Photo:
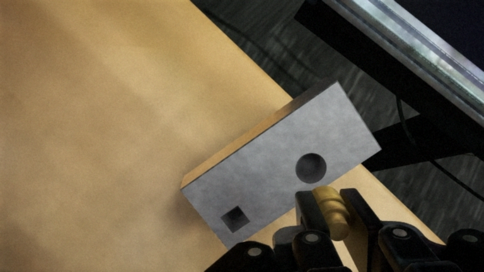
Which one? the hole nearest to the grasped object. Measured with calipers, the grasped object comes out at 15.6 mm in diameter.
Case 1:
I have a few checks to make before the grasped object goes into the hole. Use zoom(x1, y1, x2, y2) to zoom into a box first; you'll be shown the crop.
zoom(240, 120, 380, 260)
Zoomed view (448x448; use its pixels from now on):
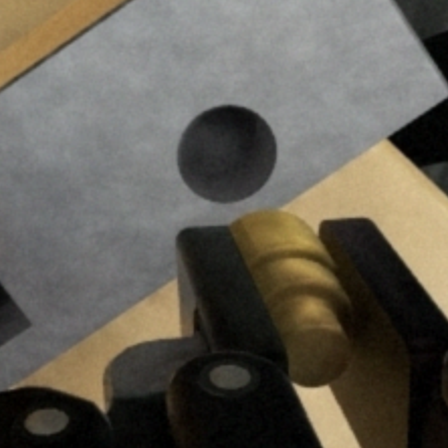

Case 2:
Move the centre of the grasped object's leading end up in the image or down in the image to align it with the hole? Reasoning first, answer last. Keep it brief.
Leading end at (264, 261), hole at (227, 154)
Gap along the axis ≈ 33.6 mm
Pushed straight in, it lands at (214, 179)
Its miss has a component of 24.6 px down in the image
Scale that way ≈ 5.99 px/mm
Offset = 24.6 / 5.99 = 4.1 mm
=> up

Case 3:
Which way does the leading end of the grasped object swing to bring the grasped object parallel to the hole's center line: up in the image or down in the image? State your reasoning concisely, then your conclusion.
Leading end at (264, 261)
20 mm back along its center line: (305, 337)
If it were straight, that would be at (305, 328)
The difference has a component of 9.8 px down in the image
At about 7.83 px/mm, that's 9.8 / 7.83 = 1.3 mm
Its tail end leans asin(1.3 / 20) = 4° that way, so its leading end points up in the image
=> down
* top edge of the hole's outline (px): (229, 105)
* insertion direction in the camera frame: [-0.04, -0.23, 0.97]
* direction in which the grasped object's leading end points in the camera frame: [-0.04, -0.29, 0.96]
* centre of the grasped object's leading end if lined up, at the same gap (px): (279, 232)
